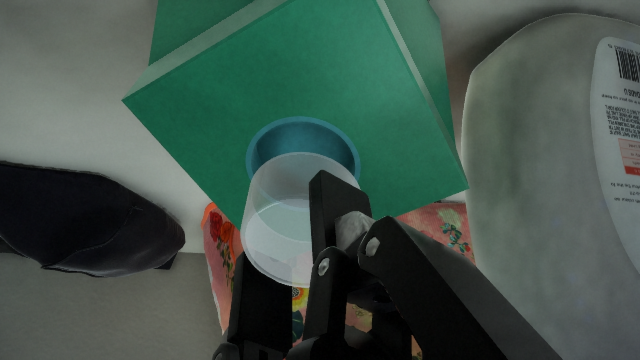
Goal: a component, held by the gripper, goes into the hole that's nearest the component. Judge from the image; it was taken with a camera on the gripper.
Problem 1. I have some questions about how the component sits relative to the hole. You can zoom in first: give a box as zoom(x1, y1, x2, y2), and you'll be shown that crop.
zoom(160, 0, 440, 280)
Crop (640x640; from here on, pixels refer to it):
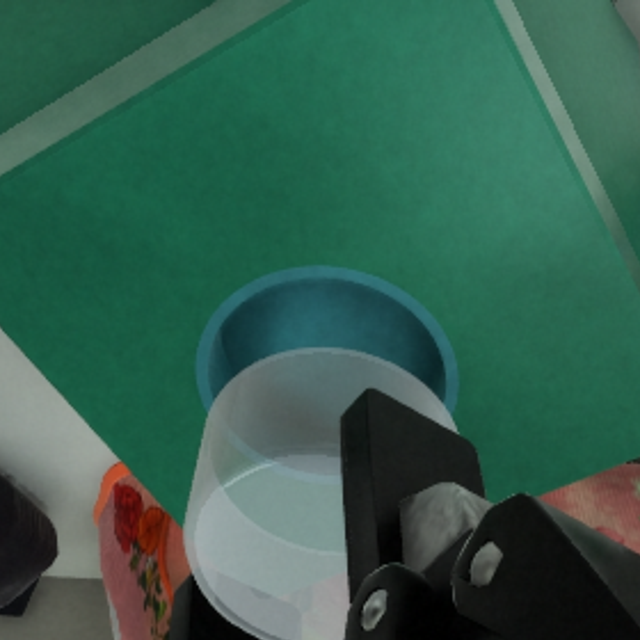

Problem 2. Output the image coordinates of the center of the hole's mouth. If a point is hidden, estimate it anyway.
[326, 383]

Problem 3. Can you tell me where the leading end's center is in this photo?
[332, 458]

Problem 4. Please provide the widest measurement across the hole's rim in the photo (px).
239

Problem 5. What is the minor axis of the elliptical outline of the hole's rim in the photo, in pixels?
195

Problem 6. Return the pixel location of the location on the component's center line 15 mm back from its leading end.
[325, 514]

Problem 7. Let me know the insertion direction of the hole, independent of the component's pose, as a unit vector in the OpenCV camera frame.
[0.04, -0.60, 0.80]

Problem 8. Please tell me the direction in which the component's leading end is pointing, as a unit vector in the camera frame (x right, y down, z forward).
[0.06, -0.58, 0.81]

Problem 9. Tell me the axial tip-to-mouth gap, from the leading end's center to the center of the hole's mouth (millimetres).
28

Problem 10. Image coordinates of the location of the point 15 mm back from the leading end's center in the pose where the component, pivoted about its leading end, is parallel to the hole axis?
[326, 516]

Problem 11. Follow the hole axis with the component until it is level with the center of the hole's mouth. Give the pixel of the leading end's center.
[342, 365]

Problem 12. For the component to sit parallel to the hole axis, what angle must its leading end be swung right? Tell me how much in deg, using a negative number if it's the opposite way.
-1

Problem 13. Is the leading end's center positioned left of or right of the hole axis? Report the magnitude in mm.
3 mm right

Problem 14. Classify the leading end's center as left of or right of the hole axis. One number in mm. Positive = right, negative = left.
+3

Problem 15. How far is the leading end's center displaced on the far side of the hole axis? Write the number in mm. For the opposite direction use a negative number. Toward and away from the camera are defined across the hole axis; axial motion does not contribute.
-5

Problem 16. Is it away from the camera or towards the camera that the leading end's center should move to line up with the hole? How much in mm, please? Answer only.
5 mm away

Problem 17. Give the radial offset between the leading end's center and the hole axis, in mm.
5
